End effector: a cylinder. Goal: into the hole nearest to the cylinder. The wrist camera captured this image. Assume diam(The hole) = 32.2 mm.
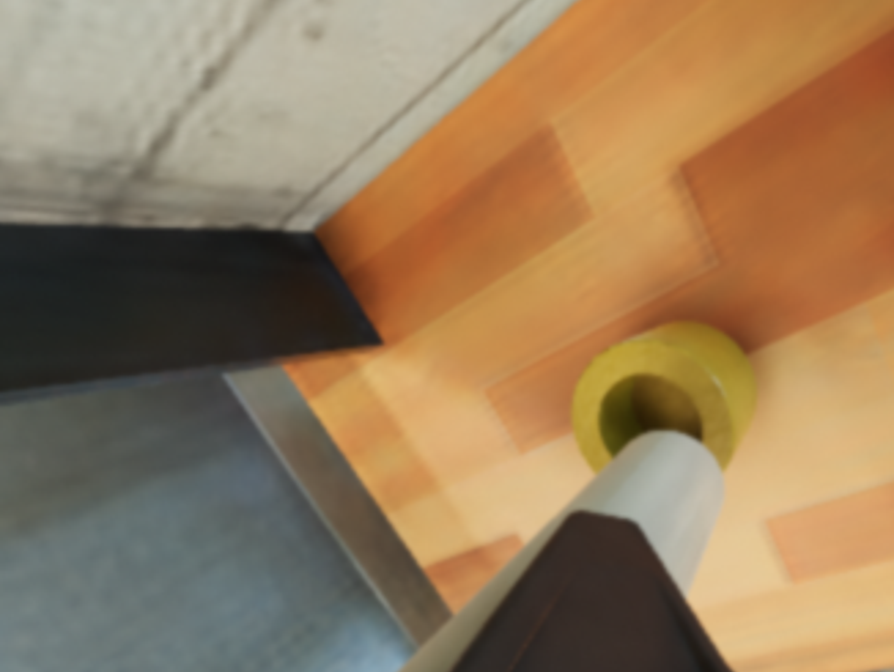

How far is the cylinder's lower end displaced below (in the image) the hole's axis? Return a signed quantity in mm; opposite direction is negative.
6.5

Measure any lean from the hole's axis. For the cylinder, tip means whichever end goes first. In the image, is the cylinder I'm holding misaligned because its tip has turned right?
No

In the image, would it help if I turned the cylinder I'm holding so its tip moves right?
Yes

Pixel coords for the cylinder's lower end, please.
(668,485)

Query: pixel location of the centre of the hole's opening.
(649,428)

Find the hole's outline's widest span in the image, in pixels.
112

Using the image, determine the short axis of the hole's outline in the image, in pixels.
98

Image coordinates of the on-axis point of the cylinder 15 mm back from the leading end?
(652,510)

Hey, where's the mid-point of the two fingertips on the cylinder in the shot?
(542,580)

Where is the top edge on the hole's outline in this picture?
(647,373)

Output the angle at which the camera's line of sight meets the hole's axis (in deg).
27

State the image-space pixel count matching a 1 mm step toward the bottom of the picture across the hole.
3.3

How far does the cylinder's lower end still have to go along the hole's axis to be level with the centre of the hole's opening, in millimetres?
23.4 mm

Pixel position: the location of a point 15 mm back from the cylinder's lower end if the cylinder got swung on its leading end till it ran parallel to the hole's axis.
(648,511)

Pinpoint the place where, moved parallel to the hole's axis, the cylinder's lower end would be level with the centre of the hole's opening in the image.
(693,453)
